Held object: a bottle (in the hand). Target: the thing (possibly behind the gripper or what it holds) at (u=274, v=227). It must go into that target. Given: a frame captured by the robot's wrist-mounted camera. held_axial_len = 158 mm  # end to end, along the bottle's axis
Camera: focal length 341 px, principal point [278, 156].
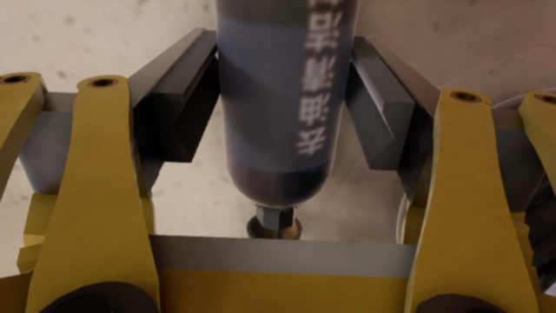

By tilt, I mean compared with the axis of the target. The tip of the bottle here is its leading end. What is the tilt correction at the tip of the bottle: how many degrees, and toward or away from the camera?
8° toward the camera
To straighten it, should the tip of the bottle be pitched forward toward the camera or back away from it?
The tip should be pitched forward toward the camera.
